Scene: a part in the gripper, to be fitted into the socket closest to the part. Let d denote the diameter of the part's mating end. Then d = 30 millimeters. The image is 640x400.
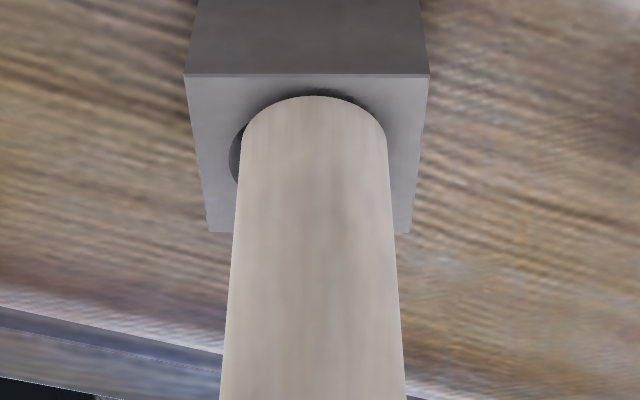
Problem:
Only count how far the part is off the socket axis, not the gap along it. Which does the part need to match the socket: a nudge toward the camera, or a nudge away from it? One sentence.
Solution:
It needs a nudge away from the camera.

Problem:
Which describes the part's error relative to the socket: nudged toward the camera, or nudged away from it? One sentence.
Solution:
It's nudged toward the camera.

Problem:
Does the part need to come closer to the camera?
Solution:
No.

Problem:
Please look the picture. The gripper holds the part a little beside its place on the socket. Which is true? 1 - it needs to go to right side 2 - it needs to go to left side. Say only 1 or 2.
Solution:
2

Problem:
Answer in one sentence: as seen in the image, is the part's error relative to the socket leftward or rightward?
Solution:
Its error is rightward.

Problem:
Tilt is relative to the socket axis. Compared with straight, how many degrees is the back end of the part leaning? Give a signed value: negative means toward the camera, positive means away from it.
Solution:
+5°
